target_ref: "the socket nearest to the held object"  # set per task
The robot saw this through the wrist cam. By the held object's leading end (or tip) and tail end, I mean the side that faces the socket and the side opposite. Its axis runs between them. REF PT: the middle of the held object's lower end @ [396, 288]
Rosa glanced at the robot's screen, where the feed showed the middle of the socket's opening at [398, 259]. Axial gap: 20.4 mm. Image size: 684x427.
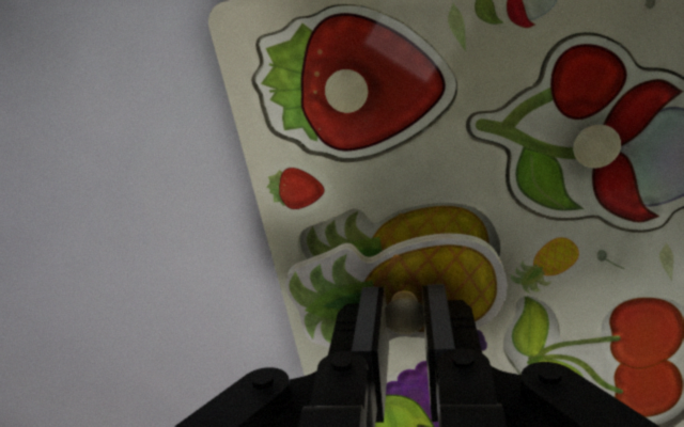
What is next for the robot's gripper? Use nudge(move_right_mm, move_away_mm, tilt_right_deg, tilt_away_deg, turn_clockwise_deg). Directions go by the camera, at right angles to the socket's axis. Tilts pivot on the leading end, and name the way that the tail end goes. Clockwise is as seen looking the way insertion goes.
nudge(-0.8, 0.2, -5, -5, 0)
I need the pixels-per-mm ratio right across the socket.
2.9
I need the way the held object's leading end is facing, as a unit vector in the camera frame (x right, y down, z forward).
[0.09, -0.46, 0.88]
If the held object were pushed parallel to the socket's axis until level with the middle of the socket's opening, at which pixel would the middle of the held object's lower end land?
[400, 259]
